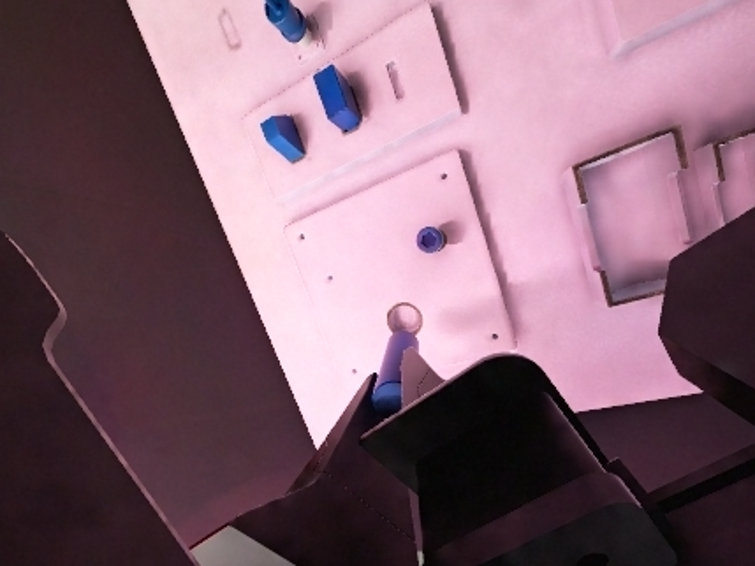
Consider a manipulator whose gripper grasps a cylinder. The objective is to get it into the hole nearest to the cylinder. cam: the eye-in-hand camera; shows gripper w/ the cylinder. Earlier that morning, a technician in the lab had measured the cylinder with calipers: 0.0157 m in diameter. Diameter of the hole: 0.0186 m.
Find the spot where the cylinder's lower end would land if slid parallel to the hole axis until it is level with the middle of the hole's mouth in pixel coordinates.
(417, 327)

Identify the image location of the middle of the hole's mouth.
(404, 320)

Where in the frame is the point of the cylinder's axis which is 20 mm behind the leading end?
(400, 363)

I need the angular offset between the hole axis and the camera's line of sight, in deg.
21 degrees

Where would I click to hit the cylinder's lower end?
(403, 345)

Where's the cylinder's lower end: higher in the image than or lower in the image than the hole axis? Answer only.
lower

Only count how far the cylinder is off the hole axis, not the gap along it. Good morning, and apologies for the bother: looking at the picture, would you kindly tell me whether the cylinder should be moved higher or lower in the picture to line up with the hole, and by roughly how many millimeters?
Higher, by 4 mm

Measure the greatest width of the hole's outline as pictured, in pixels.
31 px

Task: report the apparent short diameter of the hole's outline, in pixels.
29 px

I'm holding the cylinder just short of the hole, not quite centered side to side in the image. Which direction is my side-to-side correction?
Leftward.

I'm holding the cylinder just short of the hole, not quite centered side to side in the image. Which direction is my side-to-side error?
Rightward.

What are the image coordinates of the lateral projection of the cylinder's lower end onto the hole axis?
(388, 336)

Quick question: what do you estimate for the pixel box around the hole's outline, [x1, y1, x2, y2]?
[389, 305, 420, 335]

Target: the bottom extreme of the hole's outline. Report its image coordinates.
(404, 335)

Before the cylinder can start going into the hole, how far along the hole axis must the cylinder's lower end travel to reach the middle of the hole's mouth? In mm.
Can't tell exactly at this size: about 16 to 35 mm. A closer look would help.

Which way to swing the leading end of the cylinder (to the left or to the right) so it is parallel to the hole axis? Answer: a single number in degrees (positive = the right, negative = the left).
12

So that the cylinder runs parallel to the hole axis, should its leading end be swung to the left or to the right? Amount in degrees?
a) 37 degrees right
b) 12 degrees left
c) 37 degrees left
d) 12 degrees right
d
